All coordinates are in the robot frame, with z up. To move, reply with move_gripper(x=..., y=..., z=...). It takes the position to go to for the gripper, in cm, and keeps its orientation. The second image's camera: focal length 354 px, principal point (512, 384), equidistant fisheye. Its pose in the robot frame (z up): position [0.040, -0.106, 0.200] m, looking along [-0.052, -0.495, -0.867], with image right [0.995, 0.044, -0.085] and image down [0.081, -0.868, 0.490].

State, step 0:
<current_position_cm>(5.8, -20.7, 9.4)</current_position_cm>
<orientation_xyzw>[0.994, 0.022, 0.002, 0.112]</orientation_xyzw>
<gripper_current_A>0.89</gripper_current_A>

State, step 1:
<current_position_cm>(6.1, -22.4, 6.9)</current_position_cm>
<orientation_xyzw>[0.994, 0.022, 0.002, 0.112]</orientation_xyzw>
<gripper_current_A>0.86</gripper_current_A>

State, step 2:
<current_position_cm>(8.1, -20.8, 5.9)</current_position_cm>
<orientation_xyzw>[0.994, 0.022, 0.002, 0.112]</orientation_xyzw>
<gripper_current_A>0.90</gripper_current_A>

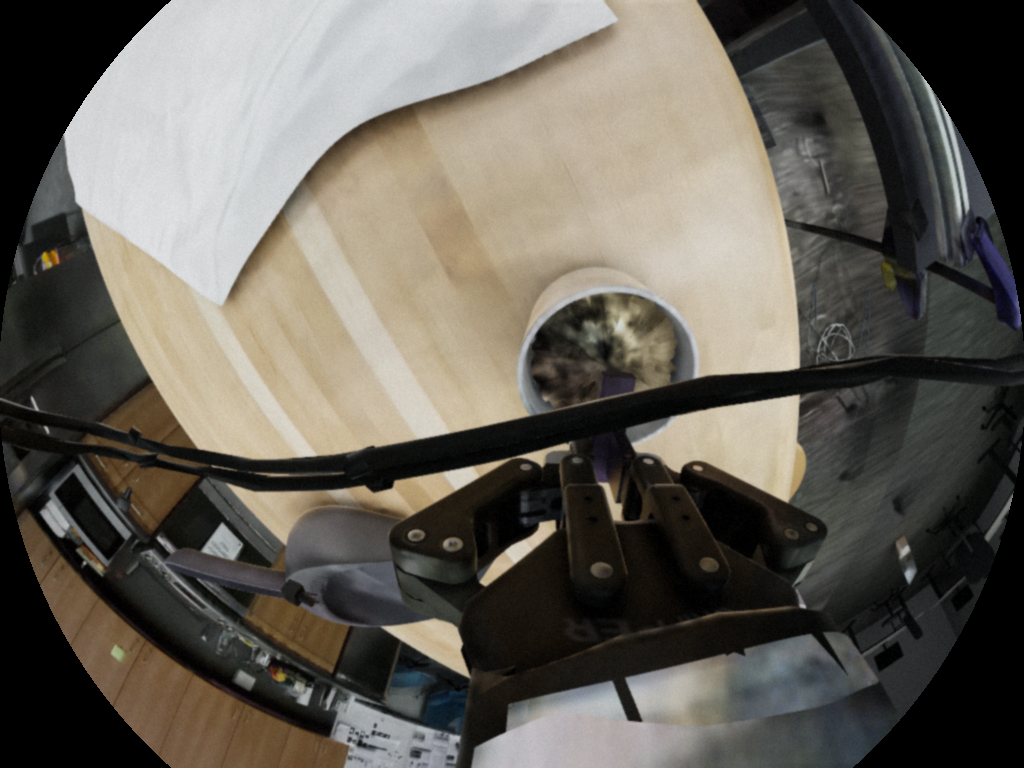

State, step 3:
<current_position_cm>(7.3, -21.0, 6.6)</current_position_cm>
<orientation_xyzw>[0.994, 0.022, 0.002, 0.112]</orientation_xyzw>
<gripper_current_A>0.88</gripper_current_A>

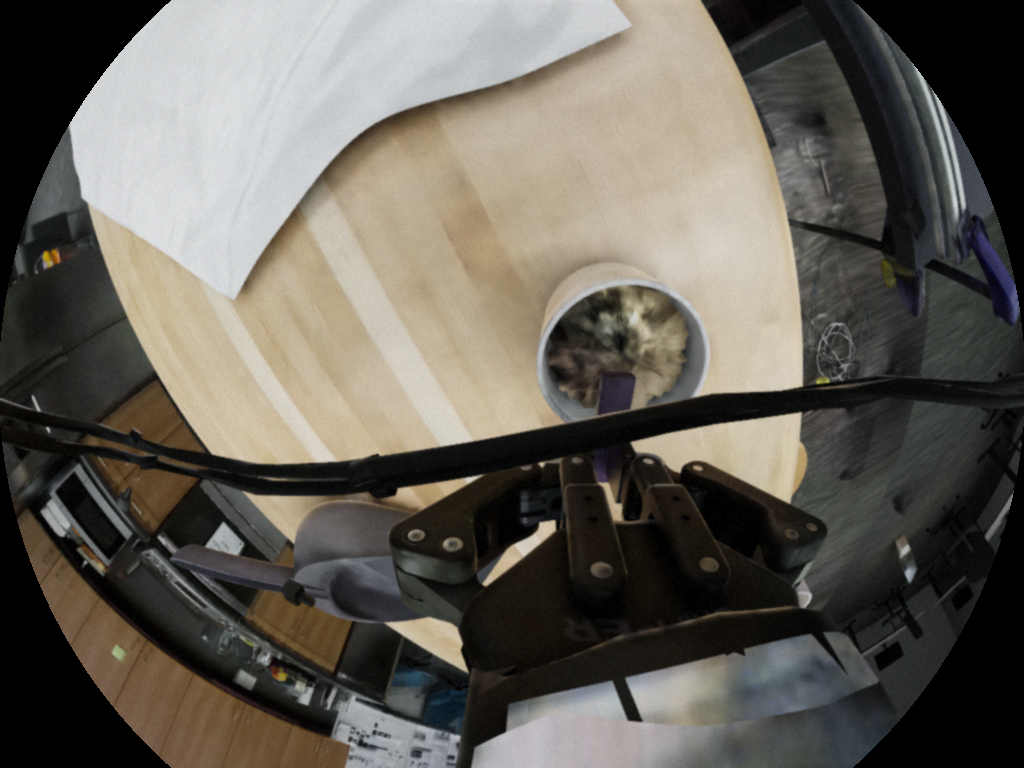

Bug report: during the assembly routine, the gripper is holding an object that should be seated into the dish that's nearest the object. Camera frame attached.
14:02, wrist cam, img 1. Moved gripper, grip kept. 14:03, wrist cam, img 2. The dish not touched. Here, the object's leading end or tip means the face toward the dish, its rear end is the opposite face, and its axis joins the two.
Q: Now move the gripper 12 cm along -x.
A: move_gripper(x=-4.7, y=-21.0, z=6.6)
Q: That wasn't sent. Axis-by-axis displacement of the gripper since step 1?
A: (1.2, 1.4, -0.3)
